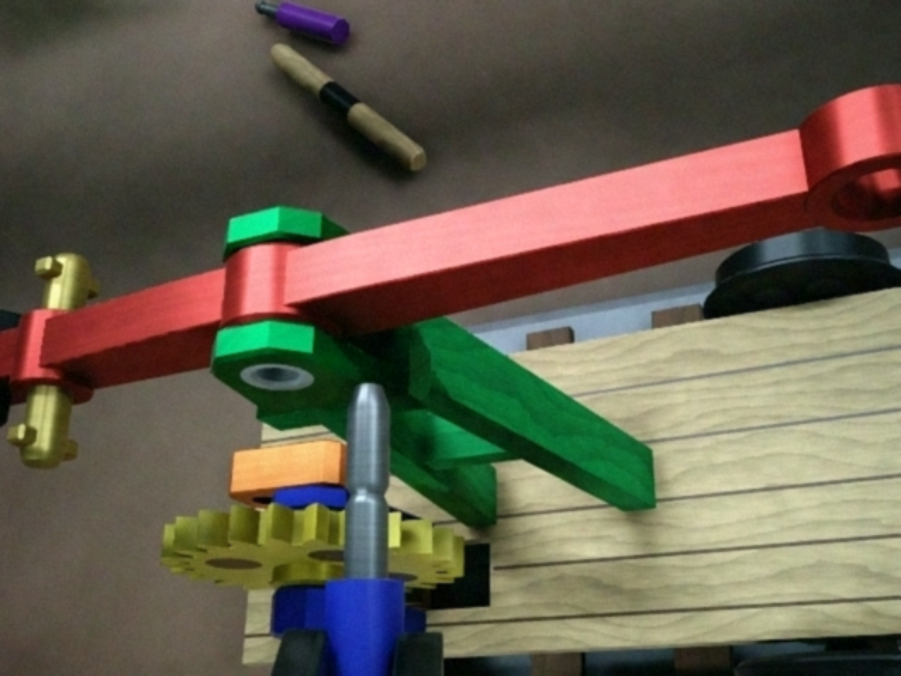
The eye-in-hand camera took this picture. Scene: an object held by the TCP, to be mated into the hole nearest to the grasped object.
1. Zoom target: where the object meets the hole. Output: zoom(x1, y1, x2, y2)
zoom(220, 310, 560, 650)
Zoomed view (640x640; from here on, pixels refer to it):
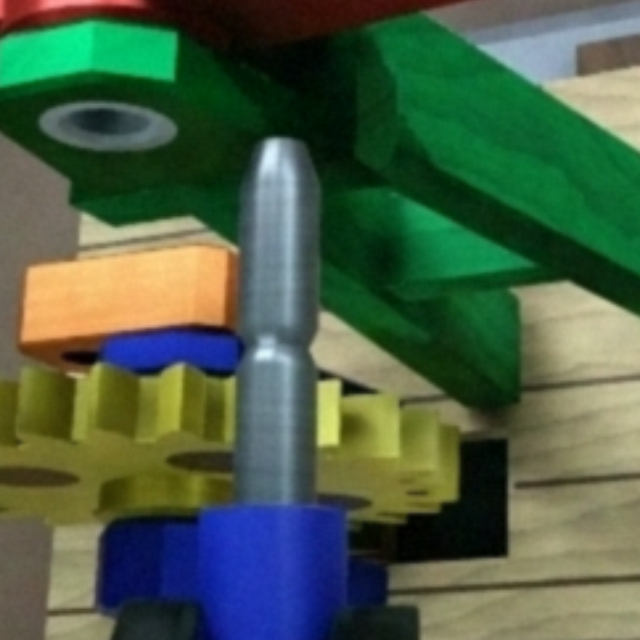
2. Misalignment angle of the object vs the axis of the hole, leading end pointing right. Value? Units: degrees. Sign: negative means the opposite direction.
-1
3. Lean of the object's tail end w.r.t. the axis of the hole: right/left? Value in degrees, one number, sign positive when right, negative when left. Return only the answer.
1
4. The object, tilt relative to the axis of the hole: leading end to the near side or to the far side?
near side
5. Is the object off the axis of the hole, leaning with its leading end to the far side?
no
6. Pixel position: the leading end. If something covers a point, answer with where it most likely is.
[281, 144]
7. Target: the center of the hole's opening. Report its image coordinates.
[108, 125]
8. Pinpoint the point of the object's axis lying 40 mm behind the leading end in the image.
[272, 618]
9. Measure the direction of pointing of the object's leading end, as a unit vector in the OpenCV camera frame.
[0.00, -0.96, 0.29]
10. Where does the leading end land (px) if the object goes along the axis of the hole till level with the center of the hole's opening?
[281, 131]
